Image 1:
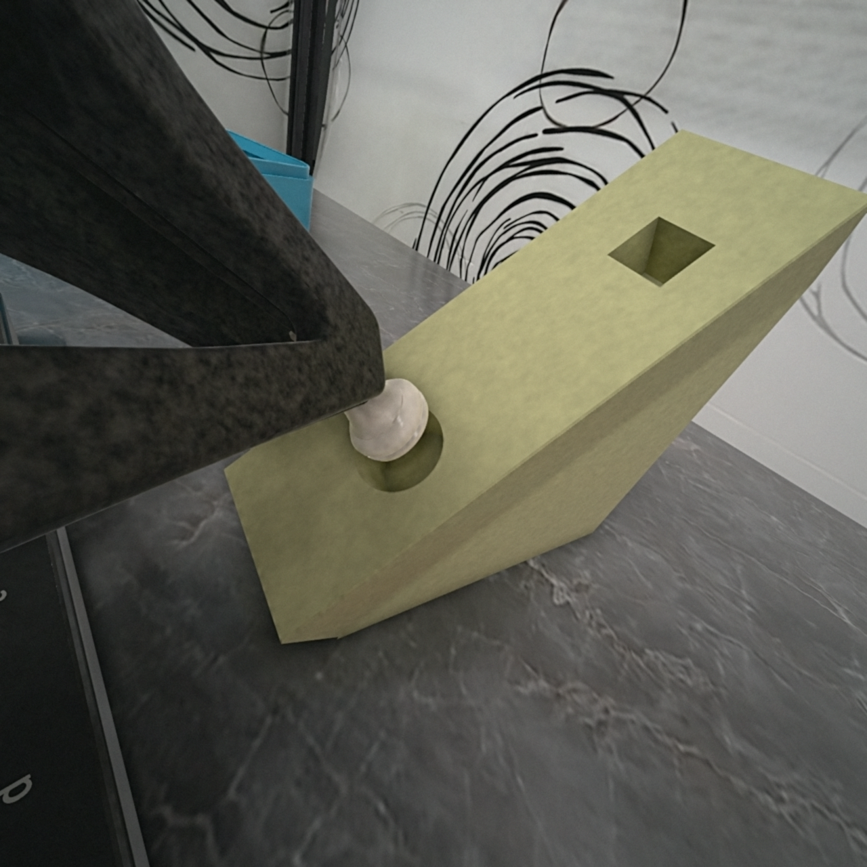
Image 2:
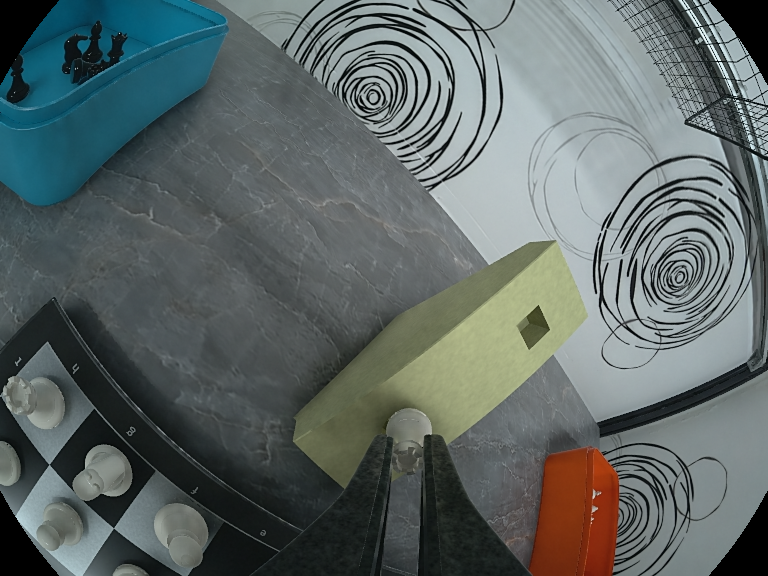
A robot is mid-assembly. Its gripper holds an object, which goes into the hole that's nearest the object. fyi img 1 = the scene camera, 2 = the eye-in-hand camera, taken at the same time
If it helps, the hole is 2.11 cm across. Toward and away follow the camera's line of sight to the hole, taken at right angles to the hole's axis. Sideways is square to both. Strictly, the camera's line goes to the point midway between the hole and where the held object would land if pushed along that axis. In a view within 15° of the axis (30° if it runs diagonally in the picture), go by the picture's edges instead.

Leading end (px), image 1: [396, 425]
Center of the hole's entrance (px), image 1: [397, 445]
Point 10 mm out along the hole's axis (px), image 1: [378, 426]
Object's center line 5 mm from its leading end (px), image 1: [381, 414]
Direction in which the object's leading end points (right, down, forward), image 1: [0.54, 0.44, 0.72]
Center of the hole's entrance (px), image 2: [406, 431]
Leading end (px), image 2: [409, 426]
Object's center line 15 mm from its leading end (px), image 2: [408, 444]
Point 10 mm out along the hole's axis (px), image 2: [412, 443]
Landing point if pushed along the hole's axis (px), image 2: [407, 423]
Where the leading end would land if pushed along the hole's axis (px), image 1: [400, 430]
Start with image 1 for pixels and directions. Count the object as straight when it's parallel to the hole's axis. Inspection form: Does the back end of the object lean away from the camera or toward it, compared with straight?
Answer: The back end leans 15° away from the camera.
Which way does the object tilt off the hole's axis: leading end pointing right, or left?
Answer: Right
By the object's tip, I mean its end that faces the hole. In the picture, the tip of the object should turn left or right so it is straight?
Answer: left
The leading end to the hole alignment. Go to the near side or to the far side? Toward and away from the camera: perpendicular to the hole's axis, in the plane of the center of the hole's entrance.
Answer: Near side
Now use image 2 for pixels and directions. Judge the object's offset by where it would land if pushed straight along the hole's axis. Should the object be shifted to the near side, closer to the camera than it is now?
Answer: No
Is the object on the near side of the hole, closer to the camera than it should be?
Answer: Yes
